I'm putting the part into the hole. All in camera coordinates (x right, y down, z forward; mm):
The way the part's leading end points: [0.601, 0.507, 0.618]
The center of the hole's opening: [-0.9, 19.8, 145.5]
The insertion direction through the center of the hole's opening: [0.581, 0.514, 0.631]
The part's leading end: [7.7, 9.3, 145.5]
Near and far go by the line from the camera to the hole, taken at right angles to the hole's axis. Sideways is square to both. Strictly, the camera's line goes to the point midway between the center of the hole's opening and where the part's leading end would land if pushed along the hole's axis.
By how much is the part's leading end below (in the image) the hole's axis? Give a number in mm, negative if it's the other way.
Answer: -14
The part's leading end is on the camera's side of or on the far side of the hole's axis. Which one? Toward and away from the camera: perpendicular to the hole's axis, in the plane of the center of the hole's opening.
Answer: camera's side
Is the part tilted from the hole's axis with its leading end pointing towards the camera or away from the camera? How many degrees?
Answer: 1° towards
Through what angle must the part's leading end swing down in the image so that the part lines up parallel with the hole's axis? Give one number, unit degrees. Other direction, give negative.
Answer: 1
